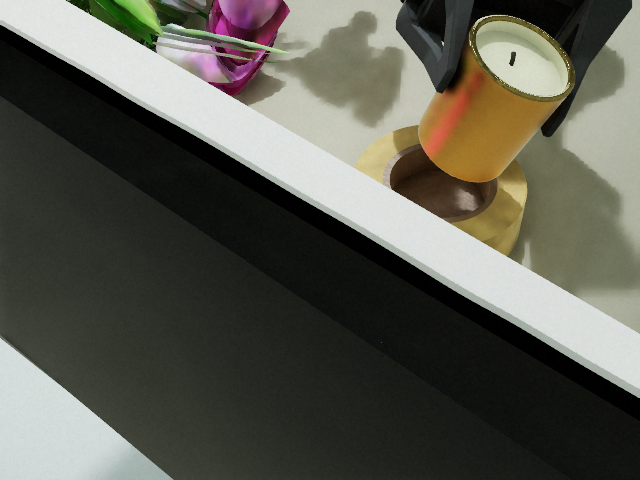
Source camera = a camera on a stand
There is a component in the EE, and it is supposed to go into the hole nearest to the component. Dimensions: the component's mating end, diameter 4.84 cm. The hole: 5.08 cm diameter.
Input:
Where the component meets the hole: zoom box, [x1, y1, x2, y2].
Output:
[330, 40, 580, 290]
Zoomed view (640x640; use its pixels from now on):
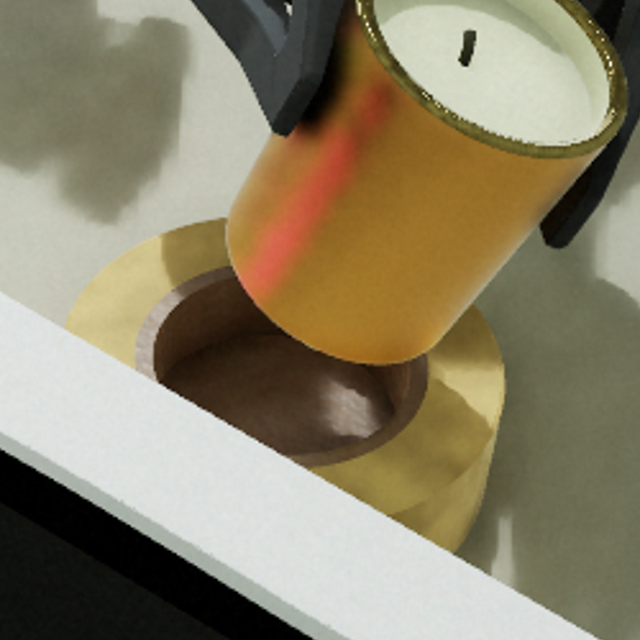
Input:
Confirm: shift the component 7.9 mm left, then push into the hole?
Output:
No. Swing the component's tail end 20° left, pivoting on its lower end. Then make that move, and push it straight in.
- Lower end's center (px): [334, 272]
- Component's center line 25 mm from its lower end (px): [394, 185]
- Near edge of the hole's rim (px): [268, 453]
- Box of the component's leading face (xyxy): [222, 181, 443, 369]
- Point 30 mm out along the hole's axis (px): [295, 247]
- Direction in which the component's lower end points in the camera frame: [-0.34, 0.57, 0.75]
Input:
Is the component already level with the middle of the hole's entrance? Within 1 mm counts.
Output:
No
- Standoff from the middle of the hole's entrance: 24.5 mm
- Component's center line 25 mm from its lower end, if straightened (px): [348, 172]
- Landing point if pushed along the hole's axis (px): [321, 364]
